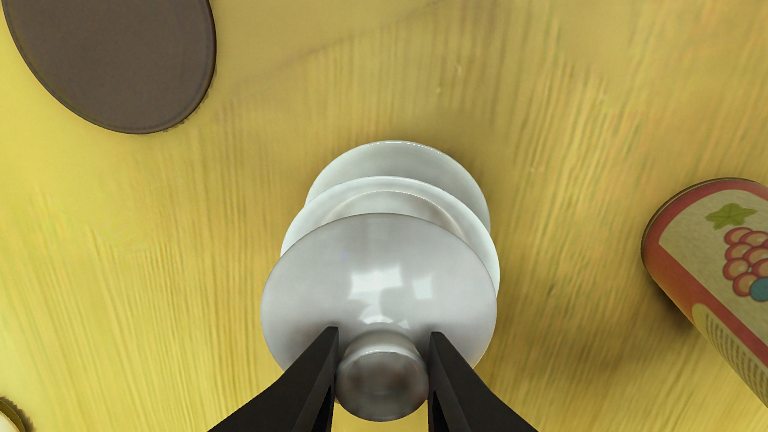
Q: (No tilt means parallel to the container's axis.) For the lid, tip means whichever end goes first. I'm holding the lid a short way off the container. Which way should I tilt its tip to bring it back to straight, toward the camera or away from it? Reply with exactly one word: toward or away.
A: toward

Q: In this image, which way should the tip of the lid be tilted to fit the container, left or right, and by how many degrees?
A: Right, 6.9 degrees

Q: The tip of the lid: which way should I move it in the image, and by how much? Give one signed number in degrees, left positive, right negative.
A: -6.9°

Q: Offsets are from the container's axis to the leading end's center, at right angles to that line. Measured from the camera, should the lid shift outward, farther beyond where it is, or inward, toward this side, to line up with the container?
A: Outward
